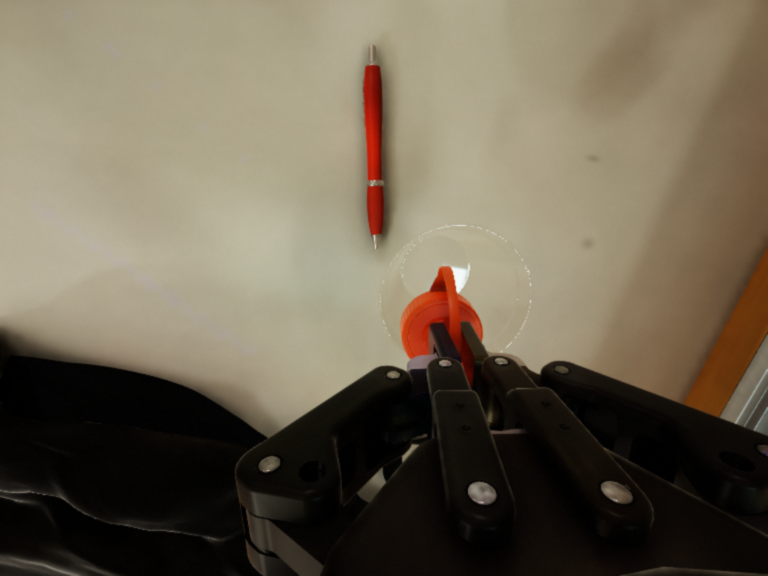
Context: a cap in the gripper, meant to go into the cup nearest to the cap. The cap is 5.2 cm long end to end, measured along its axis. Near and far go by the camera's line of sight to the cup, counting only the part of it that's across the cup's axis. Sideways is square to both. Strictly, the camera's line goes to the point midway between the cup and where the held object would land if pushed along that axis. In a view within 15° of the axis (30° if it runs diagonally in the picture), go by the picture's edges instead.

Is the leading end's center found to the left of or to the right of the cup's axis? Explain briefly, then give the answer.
Leading end at [438, 324], cup at [455, 301]
Gap along the axis ≈ 25.0 mm
Pushed straight in, it lands at [431, 309]
Its miss has a component of 24.7 px to the left
Scale that way ≈ 1.69 px/mm
Offset = 24.7 / 1.69 = 14.6 mm
Answer: left
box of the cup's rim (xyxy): [381, 226, 530, 367]
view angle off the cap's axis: 24°
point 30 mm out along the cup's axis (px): [467, 319]
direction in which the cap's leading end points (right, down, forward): [-0.01, -0.29, 0.96]
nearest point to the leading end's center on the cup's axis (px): [465, 316]
